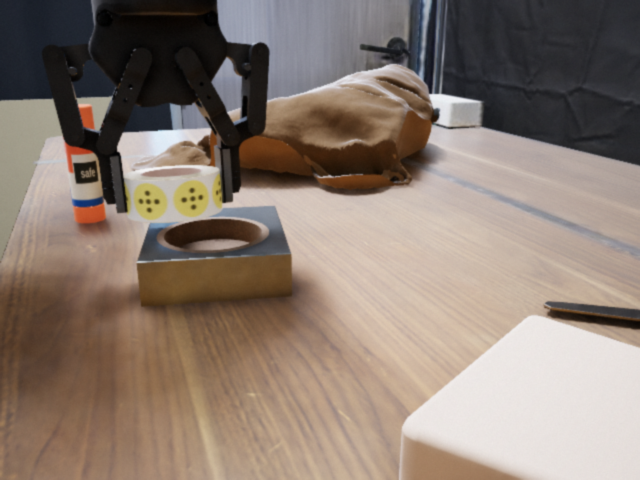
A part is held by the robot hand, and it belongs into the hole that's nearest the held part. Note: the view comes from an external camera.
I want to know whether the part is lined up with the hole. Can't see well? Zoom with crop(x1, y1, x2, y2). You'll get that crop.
crop(10, 40, 310, 340)
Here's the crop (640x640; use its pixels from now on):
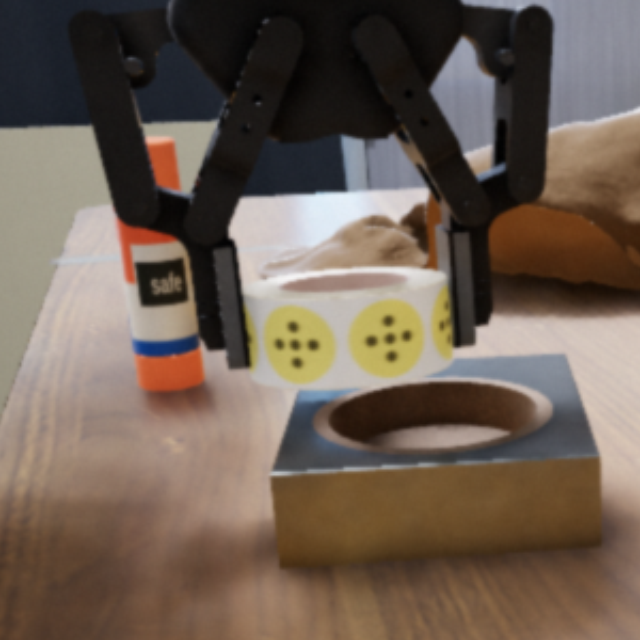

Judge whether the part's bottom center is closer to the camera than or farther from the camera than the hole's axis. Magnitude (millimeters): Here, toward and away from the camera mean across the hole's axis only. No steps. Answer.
1 mm closer

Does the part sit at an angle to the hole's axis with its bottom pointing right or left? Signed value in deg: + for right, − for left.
1

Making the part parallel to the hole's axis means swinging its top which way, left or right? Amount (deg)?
1° right

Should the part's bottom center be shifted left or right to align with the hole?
Right

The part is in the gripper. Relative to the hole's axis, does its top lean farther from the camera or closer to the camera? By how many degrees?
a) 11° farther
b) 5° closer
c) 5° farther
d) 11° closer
c

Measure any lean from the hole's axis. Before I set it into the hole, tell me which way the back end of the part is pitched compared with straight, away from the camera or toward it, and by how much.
Away from the camera by 5°
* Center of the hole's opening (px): (434, 412)
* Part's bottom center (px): (353, 367)
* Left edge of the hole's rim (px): (328, 419)
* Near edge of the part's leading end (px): (352, 389)
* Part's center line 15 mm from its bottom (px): (349, 320)
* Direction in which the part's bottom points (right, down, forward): [0.04, 0.96, 0.26]
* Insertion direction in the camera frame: [0.00, 0.94, 0.34]
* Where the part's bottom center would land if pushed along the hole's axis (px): (358, 419)
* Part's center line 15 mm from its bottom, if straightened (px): (350, 321)
